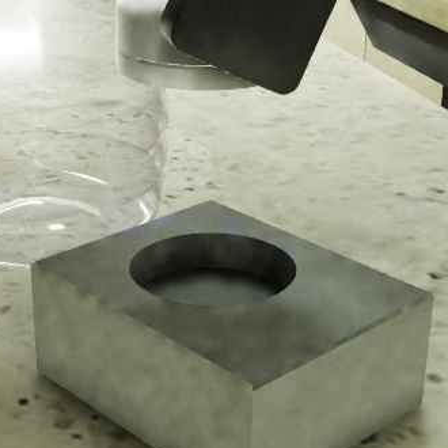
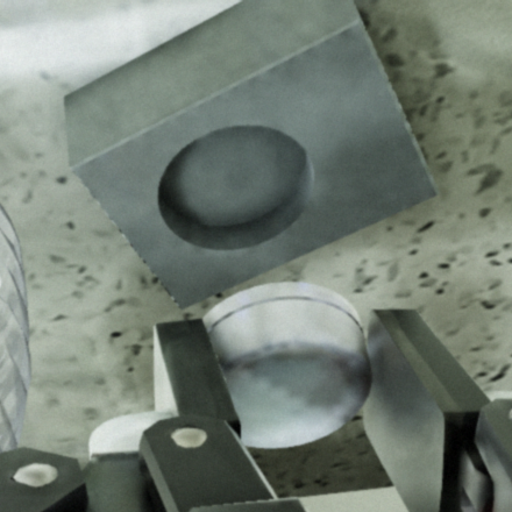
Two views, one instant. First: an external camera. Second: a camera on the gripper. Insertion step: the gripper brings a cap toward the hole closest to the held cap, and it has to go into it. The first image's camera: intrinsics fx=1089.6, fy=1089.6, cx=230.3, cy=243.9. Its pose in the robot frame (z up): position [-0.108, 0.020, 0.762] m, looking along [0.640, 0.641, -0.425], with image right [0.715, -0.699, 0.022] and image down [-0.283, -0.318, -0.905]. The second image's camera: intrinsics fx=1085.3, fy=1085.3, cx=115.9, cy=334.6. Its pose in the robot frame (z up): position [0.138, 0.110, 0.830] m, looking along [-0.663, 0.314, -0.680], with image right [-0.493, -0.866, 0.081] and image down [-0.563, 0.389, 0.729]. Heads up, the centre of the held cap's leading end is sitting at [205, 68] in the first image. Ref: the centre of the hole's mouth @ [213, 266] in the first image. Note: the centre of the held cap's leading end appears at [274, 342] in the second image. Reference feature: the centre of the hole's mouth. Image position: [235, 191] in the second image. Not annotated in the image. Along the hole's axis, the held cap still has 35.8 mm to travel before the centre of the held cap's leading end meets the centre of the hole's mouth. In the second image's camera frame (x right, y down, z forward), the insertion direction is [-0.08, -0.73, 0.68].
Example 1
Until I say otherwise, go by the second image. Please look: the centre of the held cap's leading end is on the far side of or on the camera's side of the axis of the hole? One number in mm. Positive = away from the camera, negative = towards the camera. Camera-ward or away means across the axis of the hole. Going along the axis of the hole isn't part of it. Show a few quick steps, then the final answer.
The second image: leading end at [274, 342], hole at [235, 191]
The first image: leading end at [205, 68], hole at [213, 266]
Let g be the gap along the axis, d the offset away from the second image's camera, and s the offset to the right in the second image
s ≈ 0.2 mm
In the second image it looks 25.0 mm out along the axis: 0.65 g + 0.76 d = 25.0
In the first image it looks 31.6 mm out along the axis: 0.9 g - 0.22 d - 0.39 s = 31.6
Solving: g = 35.8 mm, d = 2.3 mm
Answer: 2.3

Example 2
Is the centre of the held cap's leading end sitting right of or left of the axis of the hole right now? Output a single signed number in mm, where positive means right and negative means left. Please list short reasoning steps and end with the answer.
Leading end at [274, 342], hole at [235, 191]
Gap along the axis ≈ 35.8 mm
Pushed straight in, it lands at [238, 199]
Its miss has a component of 1.1 px right
Scale that way ≈ 5.52 px/mm
Offset = 1.1 / 5.52 = 0.2 mm
Answer: 0.2

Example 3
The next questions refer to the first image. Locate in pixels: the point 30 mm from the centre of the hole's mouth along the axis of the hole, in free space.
[215, 101]

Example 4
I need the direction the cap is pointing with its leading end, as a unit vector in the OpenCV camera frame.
[-0.02, 0.91, 0.42]

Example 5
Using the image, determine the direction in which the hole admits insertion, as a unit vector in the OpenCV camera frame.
[-0.02, 0.91, 0.42]

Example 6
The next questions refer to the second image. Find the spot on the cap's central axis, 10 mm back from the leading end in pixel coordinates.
[285, 389]

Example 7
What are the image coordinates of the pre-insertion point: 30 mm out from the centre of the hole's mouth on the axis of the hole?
[264, 308]

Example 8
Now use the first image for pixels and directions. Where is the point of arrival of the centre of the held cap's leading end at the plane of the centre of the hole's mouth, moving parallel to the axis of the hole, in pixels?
[203, 269]
